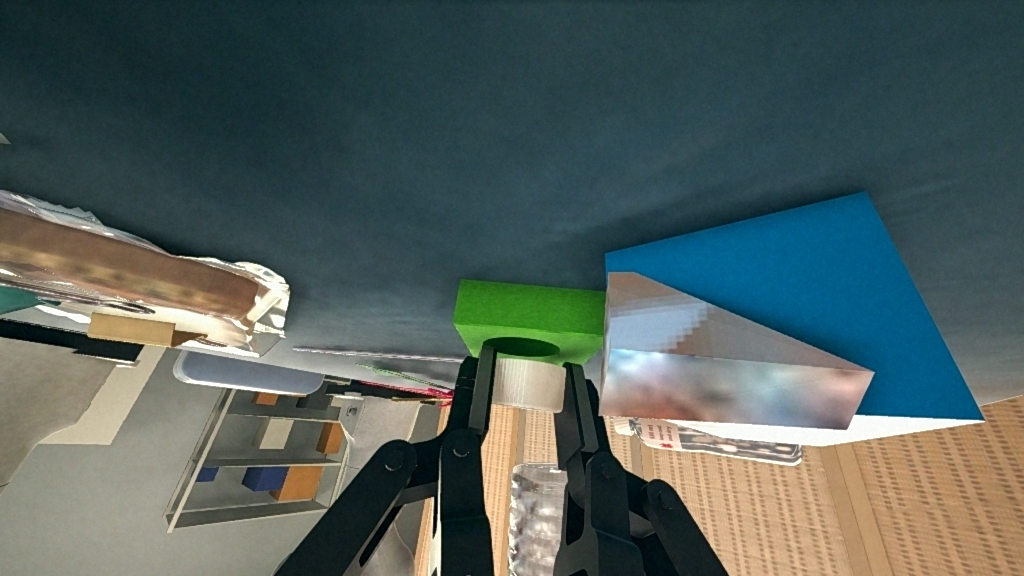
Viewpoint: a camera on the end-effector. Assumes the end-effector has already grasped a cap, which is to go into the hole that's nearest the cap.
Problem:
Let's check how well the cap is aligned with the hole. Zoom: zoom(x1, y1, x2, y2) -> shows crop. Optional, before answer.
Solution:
zoom(480, 300, 630, 450)
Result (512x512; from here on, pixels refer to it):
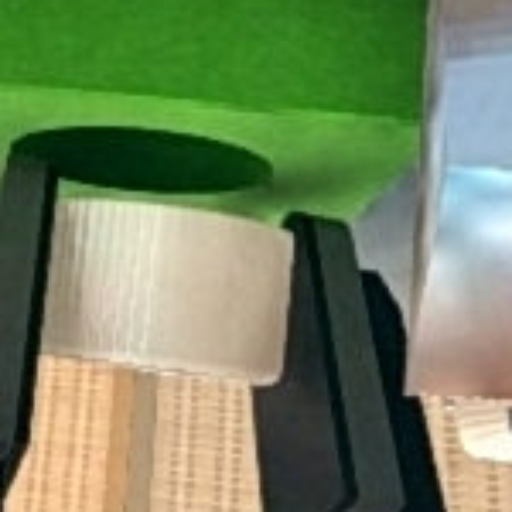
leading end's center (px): (164, 221)
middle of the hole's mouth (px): (140, 163)
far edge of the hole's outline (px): (140, 192)
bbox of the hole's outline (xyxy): [9, 126, 274, 194]
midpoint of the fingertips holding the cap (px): (158, 267)
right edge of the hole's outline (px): (273, 175)
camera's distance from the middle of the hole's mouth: 13.4 cm
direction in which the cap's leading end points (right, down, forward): [0.12, -0.93, 0.36]
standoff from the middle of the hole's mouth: 6.5 mm
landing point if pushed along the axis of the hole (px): (168, 171)
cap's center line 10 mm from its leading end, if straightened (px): (159, 303)
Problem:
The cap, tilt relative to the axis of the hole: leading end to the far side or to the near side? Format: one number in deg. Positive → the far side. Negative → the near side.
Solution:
-4
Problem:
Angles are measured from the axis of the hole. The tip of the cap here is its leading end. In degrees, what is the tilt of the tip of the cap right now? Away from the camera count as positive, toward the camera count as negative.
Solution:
-4°
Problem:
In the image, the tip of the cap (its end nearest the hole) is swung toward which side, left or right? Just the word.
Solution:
right
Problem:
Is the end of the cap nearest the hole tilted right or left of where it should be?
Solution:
right
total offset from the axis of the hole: 4.8 mm
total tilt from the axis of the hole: 4 degrees
